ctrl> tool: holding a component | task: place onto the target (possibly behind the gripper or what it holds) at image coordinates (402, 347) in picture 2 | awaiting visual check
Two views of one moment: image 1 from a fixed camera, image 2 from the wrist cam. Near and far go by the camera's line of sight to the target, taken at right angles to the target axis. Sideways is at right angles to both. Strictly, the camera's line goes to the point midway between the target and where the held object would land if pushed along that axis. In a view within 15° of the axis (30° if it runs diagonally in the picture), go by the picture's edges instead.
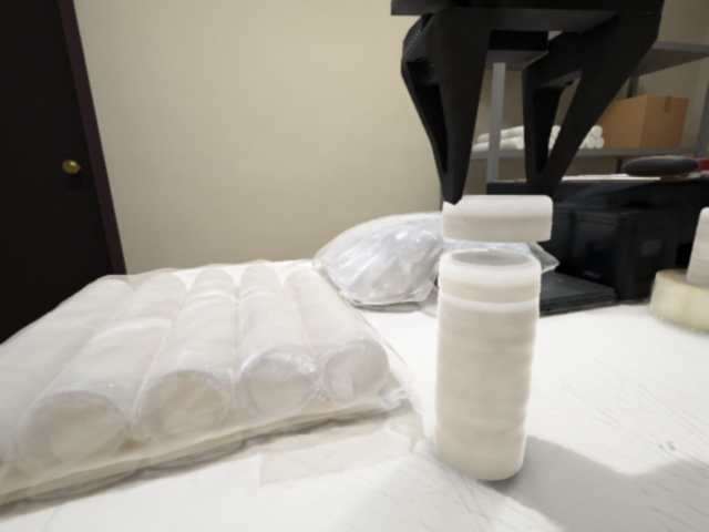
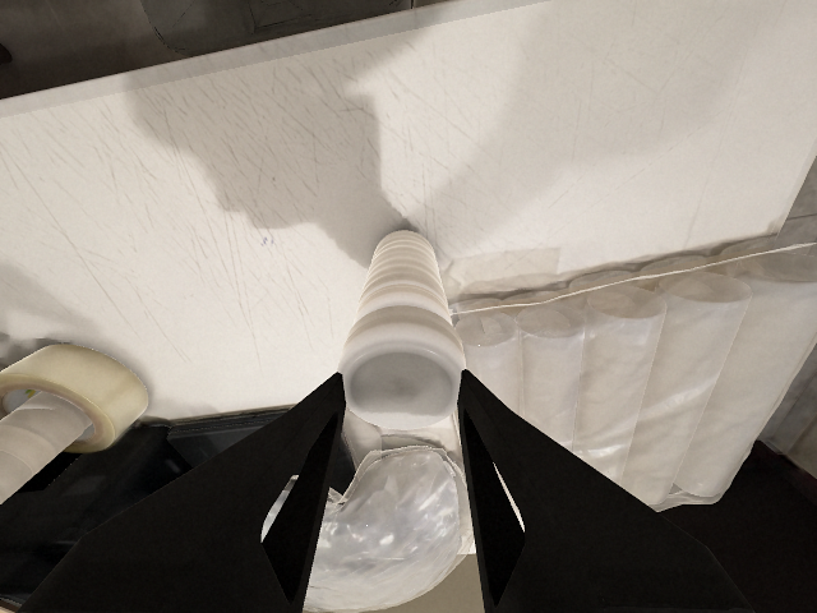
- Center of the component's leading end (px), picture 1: (492, 235)
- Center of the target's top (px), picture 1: (488, 256)
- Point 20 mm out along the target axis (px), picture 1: (490, 220)
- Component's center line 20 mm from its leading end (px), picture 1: (495, 197)
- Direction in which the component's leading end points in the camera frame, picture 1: [0.01, 0.98, 0.20]
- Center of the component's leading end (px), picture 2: (403, 356)
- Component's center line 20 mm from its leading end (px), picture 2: (401, 390)
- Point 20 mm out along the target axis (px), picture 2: (401, 375)
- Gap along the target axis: 12.3 mm
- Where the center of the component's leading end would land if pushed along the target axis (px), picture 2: (403, 340)
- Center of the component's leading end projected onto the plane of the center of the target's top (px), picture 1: (491, 258)

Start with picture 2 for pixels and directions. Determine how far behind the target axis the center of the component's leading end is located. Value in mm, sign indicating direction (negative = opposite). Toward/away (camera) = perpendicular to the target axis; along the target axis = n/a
-4.6

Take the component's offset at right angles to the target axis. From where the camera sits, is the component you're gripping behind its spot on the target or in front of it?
In front

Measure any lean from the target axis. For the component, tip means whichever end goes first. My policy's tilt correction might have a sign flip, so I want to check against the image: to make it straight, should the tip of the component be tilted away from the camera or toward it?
The tip should be tilted away from the camera.

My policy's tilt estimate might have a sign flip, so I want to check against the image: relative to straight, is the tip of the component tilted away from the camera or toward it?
The tip is tilted toward the camera.
